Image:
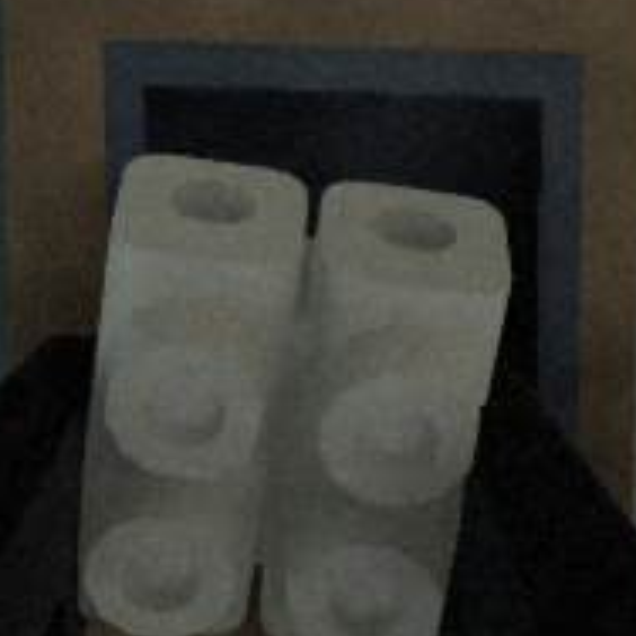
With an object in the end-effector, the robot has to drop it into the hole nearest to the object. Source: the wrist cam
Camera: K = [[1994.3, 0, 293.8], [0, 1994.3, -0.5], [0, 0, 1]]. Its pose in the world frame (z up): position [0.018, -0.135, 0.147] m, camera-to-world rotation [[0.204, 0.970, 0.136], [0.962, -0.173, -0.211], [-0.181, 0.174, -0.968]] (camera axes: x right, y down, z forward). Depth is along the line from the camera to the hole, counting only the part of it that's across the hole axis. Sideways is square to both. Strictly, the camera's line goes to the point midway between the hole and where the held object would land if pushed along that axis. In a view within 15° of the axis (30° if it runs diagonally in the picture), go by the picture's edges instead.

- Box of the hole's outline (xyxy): [143, 85, 540, 527]
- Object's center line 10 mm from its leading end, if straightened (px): (251, 420)
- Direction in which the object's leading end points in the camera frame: [0.03, -0.39, 0.92]
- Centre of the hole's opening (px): (339, 306)
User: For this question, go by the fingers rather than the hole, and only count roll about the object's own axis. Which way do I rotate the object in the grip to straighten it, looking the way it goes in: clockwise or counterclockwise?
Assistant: counterclockwise
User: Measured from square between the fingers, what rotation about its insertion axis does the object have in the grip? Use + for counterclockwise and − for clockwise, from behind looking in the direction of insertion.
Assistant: -5°
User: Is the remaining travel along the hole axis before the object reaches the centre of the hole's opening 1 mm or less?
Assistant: No
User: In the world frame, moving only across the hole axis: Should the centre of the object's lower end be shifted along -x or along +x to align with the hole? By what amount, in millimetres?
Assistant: +x, 0.3 mm
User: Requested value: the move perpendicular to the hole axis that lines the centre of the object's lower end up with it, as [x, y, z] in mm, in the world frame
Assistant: [0.3, 1.6, 0.0]
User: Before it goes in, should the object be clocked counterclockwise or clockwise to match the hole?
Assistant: counterclockwise
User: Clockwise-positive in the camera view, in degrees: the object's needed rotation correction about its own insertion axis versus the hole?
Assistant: -10°
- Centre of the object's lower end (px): (287, 355)
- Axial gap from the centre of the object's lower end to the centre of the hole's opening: 8.8 mm
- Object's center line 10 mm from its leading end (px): (279, 459)
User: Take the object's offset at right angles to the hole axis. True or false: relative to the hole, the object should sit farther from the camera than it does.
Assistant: False
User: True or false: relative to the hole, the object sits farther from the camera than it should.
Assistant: True
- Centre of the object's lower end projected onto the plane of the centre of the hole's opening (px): (313, 305)
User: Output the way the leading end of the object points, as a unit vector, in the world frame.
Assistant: [-0.24, -0.10, -0.97]
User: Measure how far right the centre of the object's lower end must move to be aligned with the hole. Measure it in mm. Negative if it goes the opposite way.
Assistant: +1.4
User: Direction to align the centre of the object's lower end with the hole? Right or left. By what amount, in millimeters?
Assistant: Right, 1.4 mm
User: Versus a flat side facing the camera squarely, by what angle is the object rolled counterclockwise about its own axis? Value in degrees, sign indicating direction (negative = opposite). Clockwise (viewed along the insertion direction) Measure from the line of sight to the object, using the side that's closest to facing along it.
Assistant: -5
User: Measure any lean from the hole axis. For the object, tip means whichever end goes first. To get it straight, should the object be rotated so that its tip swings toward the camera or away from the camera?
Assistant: Away from the camera
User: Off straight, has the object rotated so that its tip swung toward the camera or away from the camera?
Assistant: Toward the camera
